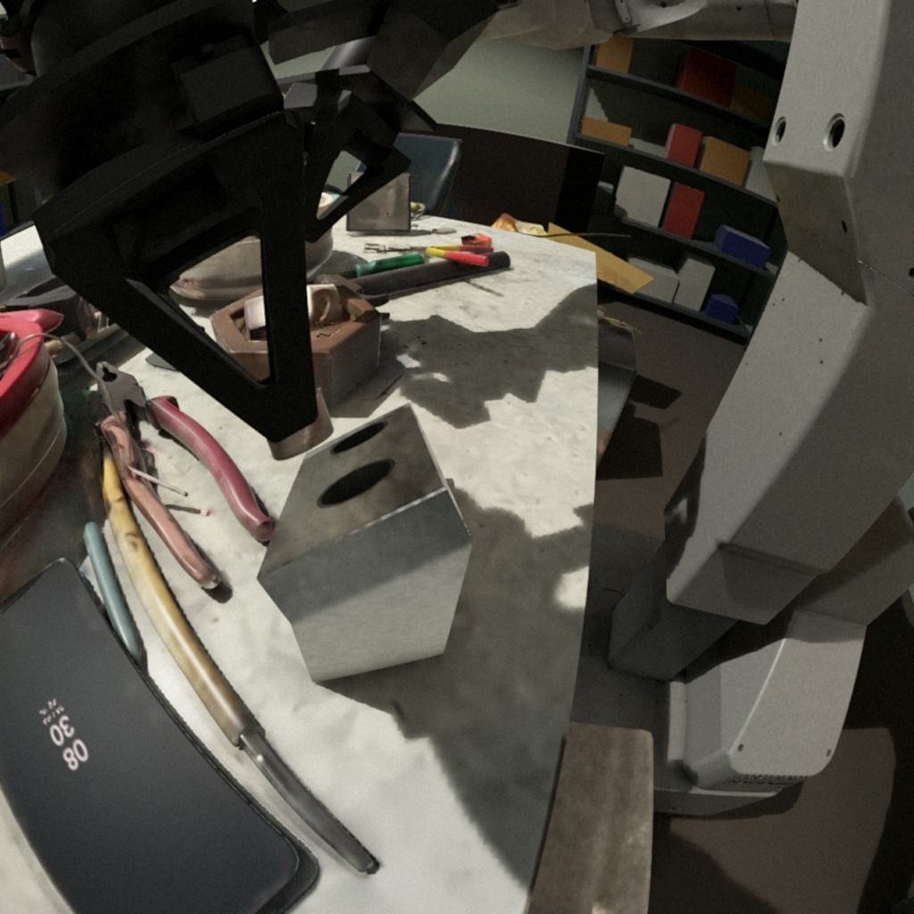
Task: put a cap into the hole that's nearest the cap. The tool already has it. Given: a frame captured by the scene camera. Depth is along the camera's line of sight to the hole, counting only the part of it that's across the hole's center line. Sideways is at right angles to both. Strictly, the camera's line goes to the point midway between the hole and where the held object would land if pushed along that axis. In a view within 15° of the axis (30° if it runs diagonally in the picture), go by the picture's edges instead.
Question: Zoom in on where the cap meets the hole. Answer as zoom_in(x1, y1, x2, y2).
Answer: zoom_in(250, 400, 440, 590)
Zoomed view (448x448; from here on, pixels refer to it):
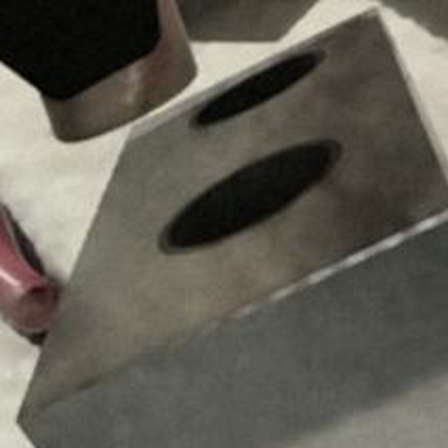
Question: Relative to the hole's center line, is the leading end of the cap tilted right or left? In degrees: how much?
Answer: left, 3°
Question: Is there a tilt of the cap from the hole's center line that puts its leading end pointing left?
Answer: yes
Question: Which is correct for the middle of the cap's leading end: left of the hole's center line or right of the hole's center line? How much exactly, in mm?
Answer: left, 8 mm
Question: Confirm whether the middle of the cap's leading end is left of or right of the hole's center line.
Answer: left
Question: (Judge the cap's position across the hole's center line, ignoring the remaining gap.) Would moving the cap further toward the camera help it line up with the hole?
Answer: No
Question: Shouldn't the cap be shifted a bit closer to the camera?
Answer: No
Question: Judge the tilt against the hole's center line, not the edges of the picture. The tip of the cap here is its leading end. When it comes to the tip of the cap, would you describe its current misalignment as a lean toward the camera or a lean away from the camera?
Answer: Away
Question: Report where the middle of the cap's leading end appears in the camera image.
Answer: [128, 106]
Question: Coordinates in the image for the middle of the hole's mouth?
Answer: [248, 194]
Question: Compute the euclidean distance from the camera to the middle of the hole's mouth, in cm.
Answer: 14.5 cm
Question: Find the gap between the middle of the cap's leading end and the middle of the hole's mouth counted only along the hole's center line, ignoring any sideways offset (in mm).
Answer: 19 mm
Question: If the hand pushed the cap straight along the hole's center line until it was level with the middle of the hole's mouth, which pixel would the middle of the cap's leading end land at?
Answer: [199, 229]
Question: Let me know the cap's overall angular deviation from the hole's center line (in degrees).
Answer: 4°
